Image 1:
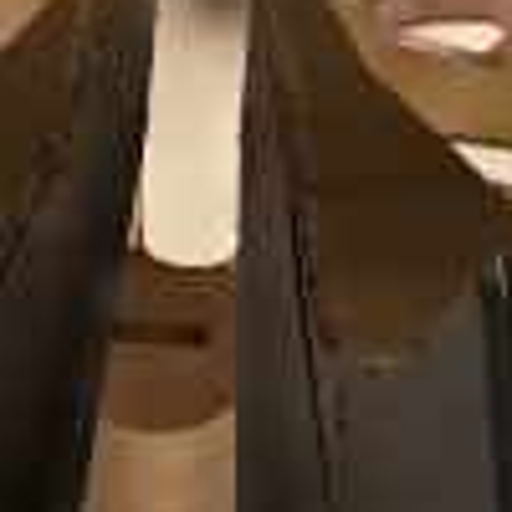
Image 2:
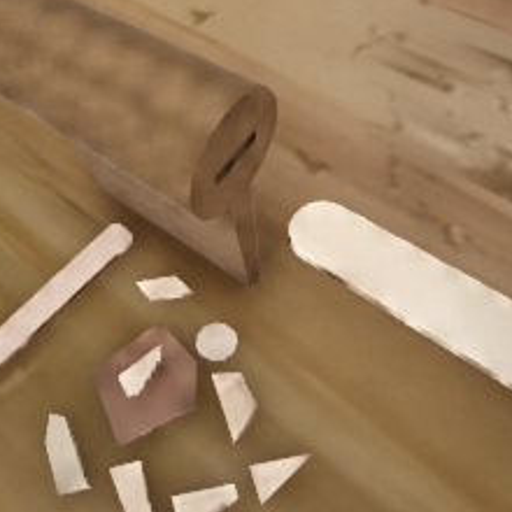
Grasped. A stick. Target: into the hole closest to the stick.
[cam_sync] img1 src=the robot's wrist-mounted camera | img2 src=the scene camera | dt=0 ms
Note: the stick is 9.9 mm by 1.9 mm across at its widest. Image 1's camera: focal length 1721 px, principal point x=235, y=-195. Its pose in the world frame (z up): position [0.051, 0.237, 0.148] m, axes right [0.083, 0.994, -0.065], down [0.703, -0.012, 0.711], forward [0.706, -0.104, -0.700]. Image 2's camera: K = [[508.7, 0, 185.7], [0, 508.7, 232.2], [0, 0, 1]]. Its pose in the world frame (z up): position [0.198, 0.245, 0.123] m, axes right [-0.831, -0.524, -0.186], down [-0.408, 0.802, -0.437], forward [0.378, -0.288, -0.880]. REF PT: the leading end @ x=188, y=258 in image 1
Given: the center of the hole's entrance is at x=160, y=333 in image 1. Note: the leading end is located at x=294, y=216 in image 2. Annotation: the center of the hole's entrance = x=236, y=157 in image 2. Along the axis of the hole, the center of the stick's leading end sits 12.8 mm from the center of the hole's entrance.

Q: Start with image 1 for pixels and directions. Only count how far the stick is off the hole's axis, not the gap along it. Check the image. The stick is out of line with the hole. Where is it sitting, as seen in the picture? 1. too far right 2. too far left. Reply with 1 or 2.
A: 1
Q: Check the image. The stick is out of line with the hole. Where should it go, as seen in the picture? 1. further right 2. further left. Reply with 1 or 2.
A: 2
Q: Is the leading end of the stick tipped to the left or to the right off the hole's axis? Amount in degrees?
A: left, 1 deg
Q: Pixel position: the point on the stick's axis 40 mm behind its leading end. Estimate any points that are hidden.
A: x=200, y=30
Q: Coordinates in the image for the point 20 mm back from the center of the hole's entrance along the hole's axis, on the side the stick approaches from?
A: x=161, y=240
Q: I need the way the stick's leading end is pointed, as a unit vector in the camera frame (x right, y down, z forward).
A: [-0.05, 0.70, 0.71]
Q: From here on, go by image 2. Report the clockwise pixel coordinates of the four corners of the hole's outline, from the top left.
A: x=255, y=129, x=256, y=139, x=216, y=186, x=214, y=177
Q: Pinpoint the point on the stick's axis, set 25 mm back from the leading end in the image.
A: x=456, y=311
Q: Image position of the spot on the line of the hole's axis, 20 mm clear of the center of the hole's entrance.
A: x=348, y=219
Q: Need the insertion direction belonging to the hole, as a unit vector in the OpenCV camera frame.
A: [-0.76, -0.50, 0.41]
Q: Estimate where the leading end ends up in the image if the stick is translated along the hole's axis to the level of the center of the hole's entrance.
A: x=227, y=177
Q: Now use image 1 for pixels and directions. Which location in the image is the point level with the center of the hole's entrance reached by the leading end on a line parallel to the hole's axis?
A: x=186, y=317
